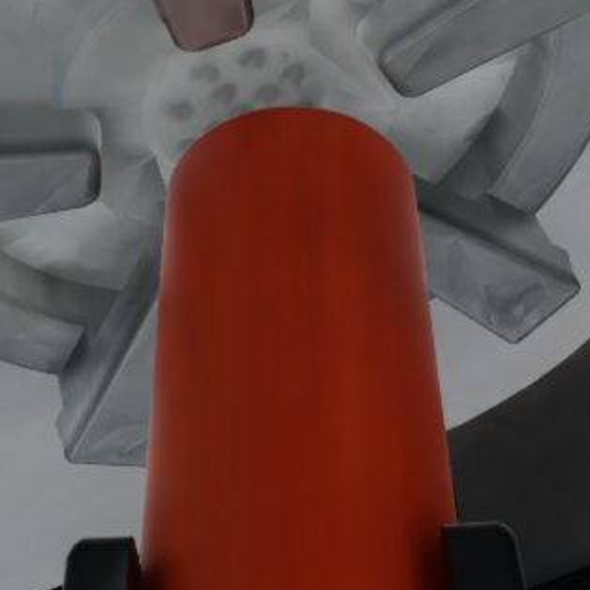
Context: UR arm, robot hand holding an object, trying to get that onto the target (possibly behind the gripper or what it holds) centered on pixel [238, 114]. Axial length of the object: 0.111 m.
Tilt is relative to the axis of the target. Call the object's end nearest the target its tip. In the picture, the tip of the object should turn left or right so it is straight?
left
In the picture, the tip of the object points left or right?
right
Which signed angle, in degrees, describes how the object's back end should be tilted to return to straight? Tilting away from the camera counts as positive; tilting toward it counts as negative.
+4.9°
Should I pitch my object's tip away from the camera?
No.
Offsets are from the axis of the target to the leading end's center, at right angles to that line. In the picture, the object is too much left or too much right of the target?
Too much right
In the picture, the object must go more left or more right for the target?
More left
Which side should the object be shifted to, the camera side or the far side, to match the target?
The camera side, 2 mm.
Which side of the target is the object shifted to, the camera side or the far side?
The far side, 2 mm.
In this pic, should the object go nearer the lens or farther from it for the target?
Nearer
